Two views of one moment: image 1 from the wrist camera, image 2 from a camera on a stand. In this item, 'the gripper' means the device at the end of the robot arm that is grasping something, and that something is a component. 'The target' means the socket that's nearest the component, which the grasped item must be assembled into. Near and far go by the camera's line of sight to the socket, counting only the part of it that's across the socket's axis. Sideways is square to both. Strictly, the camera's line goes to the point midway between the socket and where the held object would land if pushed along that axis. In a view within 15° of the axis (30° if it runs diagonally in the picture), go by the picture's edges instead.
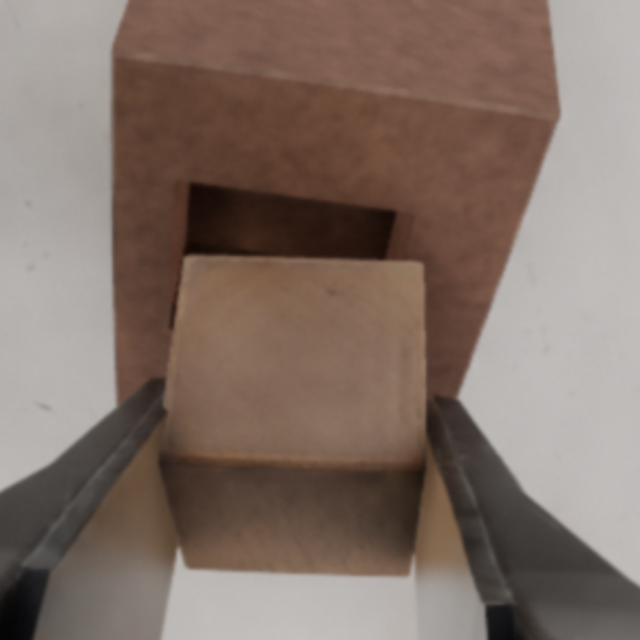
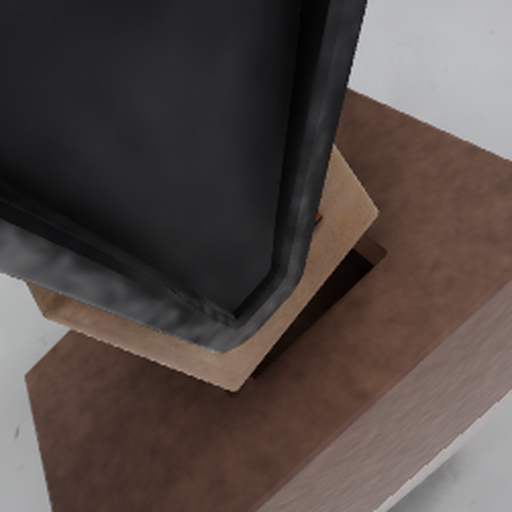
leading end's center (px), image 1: x=305, y=325
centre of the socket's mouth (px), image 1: x=283, y=275
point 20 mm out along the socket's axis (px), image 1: x=269, y=391
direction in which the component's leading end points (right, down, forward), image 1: [0.02, -0.80, 0.60]
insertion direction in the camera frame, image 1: [0.04, -0.77, 0.64]
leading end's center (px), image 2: x=241, y=252
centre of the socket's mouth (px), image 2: x=255, y=267
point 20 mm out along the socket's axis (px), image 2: x=184, y=201
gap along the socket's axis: 0.88 cm
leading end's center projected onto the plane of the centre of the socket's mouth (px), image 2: x=269, y=277
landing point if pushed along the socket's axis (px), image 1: x=310, y=276
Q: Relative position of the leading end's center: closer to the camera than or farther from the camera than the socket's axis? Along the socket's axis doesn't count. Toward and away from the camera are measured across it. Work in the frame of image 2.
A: closer
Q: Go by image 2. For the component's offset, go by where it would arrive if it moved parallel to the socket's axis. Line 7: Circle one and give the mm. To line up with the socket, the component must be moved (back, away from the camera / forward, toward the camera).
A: Back, away from the camera, 3.8 mm
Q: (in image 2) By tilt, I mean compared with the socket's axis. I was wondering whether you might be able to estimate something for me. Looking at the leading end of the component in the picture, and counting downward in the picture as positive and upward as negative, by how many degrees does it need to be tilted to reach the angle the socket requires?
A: +3°
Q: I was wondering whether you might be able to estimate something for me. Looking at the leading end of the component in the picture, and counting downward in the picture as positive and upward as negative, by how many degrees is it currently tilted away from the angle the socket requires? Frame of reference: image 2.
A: -3°
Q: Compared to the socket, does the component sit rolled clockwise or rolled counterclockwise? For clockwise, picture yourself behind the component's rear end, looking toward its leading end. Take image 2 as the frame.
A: counterclockwise
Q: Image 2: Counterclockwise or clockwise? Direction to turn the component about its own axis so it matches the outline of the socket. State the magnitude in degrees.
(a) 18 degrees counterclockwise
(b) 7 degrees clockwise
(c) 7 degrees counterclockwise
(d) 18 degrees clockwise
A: b
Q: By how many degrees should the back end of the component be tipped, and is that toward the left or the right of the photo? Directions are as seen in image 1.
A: 2°, toward the left.
